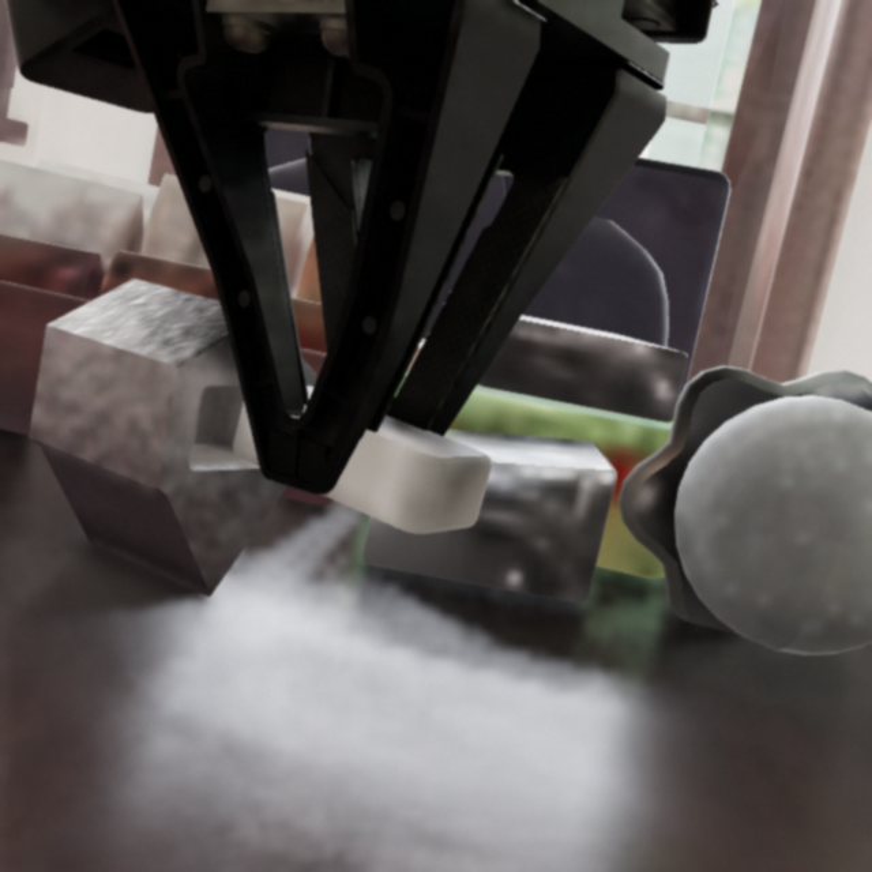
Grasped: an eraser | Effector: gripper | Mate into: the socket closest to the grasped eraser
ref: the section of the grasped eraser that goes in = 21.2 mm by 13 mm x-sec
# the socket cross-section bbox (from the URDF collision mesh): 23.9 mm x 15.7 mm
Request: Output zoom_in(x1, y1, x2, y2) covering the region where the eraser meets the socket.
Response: zoom_in(60, 180, 560, 680)
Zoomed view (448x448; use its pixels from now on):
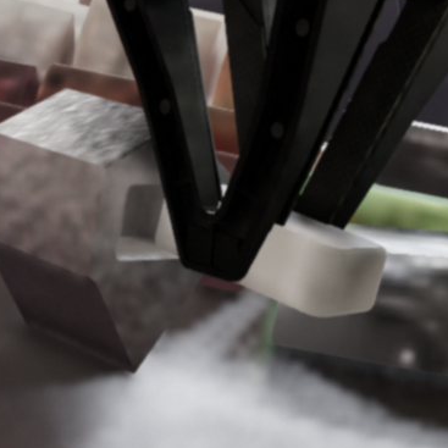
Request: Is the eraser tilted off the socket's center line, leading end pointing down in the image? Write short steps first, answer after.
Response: Leading end at (187, 212)
30 mm back along its center line: (305, 261)
If it were straight, that would be at (305, 251)
The difference has a component of 9.0 px down in the image
At about 5.38 px/mm, that's 9.0 / 5.38 = 1.7 mm
Its rear end leans asin(1.7 / 30) = 3° that way, so its leading end points up in the image
=> No
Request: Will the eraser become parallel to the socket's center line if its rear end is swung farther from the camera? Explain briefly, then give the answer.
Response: If it were straight, the eraser would be seen about 49° from end-on
It's seen about 52° from end-on
Its rear end leans 52 - 49 = 3° farther from the camera, so its leading end points closer to the camera
=> No
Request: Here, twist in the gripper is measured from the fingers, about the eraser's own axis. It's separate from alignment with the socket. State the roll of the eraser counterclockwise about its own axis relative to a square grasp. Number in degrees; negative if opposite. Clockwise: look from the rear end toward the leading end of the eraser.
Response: -1
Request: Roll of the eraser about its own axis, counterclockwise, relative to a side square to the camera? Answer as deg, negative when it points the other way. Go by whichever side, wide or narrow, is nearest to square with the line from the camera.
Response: +14
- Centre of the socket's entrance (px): (163, 222)
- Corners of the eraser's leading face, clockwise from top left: (163, 179), (225, 183), (210, 242), (147, 243)
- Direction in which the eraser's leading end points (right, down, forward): [-0.80, -0.31, 0.51]
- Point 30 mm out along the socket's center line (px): (276, 261)
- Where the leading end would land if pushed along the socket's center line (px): (167, 205)
